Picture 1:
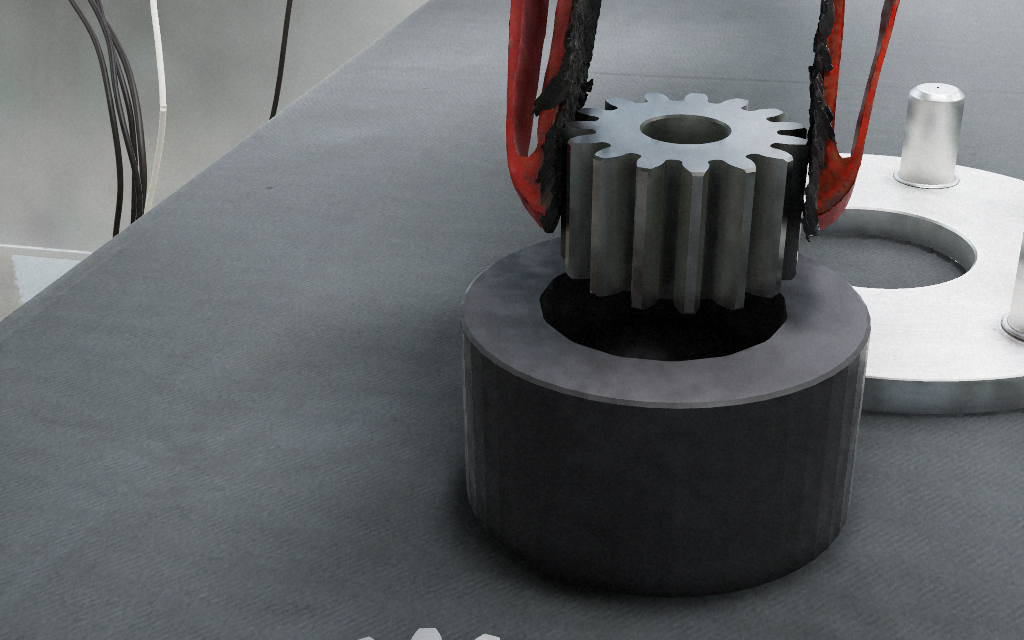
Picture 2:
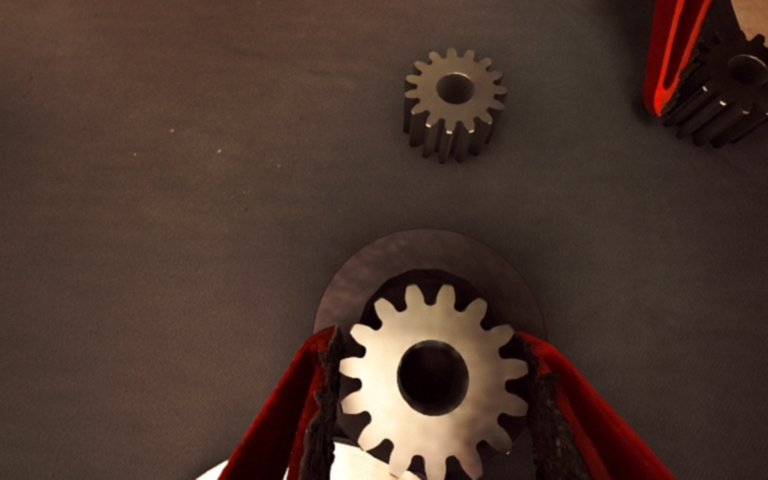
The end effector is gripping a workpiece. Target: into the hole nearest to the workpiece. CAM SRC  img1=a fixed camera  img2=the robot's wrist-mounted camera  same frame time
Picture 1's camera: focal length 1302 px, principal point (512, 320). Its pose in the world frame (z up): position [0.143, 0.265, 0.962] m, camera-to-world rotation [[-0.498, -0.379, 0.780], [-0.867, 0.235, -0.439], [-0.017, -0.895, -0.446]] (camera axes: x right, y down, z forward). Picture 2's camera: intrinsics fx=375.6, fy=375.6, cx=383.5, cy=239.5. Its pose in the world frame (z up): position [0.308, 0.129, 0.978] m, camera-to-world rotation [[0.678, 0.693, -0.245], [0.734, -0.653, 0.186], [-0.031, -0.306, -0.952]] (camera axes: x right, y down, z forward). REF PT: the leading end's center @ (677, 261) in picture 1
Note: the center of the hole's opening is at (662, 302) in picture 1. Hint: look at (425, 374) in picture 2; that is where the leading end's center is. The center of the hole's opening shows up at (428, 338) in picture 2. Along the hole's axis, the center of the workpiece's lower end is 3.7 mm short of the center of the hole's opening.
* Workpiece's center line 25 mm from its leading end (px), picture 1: (685, 129)
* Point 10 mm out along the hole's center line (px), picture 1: (664, 250)
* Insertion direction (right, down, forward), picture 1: [0.02, 0.89, 0.45]
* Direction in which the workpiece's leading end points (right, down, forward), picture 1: [0.00, 0.89, 0.46]
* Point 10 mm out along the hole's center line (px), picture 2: (431, 336)
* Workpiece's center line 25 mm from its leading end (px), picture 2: (432, 376)
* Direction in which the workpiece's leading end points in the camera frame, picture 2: [0.05, 0.32, 0.95]
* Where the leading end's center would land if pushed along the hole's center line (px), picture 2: (425, 373)
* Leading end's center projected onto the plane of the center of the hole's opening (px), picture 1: (676, 280)

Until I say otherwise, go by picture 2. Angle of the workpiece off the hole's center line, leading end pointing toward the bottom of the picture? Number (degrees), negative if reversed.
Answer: 1

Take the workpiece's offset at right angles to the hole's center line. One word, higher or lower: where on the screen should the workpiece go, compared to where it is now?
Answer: higher

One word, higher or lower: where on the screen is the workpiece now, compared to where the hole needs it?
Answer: lower

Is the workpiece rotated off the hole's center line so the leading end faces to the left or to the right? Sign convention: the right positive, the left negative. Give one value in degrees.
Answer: 1

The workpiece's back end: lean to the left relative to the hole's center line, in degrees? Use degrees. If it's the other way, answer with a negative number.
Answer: 1
